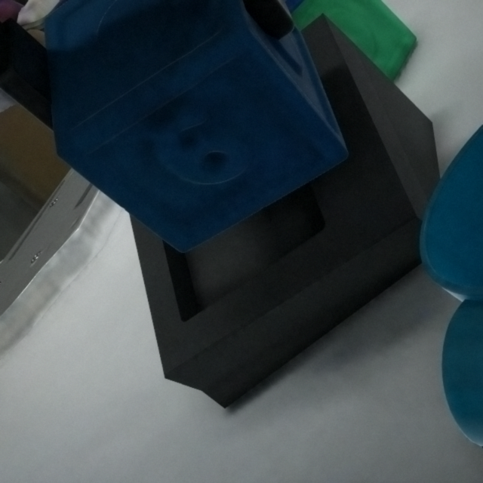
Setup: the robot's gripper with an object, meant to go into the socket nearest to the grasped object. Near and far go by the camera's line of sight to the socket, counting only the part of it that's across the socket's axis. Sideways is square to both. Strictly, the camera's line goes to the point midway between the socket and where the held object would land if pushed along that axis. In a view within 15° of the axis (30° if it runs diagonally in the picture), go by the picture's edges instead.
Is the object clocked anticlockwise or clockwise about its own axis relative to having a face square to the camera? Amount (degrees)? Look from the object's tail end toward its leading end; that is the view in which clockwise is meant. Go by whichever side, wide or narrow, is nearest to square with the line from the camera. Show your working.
Across its leading end, its midline runs from [168, 187] to [326, 91]
Square to the camera, that would run from [177, 207] to [313, 73]
So it's rolled about 19° clockwise
Answer: 19 deg clockwise
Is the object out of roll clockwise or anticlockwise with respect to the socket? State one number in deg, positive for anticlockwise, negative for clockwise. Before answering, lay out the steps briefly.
Across its leading end, its midline runs from [168, 187] to [326, 91]
Matched to the socket, that would run from [168, 187] to [326, 91]
So it's rolled about 0°
Answer: 0
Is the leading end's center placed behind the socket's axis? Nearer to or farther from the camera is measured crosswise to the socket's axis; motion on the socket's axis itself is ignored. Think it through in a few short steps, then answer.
Leading end at [244, 141], socket at [229, 206]
Gap along the axis ≈ 19.2 mm
Pushed straight in, it lands at [282, 167]
Its miss has a component of 23.8 px toward the viewer
Scale that way ≈ 2.27 px/mm
Offset = 23.8 / 2.27 = 10.5 mm
Answer: No
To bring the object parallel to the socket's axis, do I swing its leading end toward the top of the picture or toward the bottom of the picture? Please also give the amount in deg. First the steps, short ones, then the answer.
Leading end at [244, 141]
50 mm back along its center line: [139, 33]
If it were straight, that would be at [122, 56]
The difference has a component of 28.6 px toward the top of the picture
At about 4.05 px/mm, that's 28.6 / 4.05 = 7.1 mm
Its tail end leans asin(7.1 / 50) = 8° that way, so its leading end points toward the bottom of the picture
Answer: 8 deg up
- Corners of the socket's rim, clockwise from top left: [149, 188], [275, 92], [327, 227], [182, 324]
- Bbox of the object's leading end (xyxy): [155, 32, 353, 257]
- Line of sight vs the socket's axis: 46 deg
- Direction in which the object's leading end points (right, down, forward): [0.52, 0.45, 0.72]
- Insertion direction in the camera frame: [0.61, 0.34, 0.72]
